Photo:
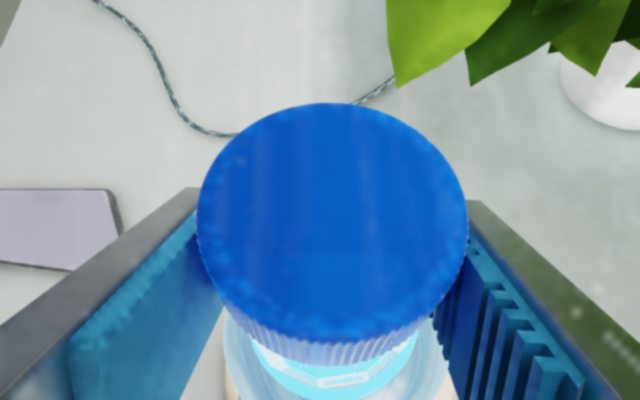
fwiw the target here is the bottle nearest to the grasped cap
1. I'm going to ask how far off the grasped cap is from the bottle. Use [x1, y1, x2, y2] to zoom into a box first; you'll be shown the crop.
[180, 30, 550, 400]
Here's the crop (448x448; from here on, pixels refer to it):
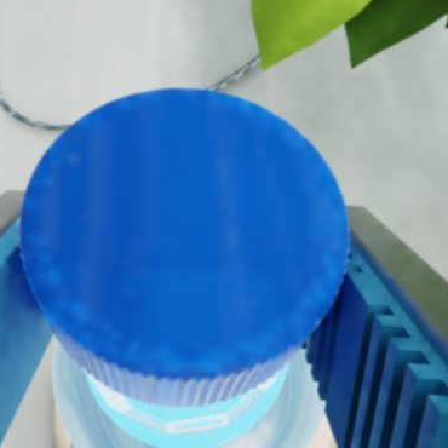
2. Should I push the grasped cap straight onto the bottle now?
Not yet. Swing the grasped cap's upper end 5 deg left and 5 deg toward the camera, pivoting on its leading end. Shift the grasped cap 0.9 mm left and 4.9 mm toward the camera. Then slide it straight on.
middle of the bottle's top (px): (179, 311)
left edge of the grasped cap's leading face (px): (48, 287)
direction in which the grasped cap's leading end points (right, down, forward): [-0.02, 0.51, 0.86]
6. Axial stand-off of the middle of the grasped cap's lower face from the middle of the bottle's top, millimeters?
Can't tell exactly from nearly end-on: about 0 to 10 mm. A look from the side would help.
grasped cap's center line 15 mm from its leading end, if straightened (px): (174, 236)
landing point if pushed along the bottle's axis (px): (180, 281)
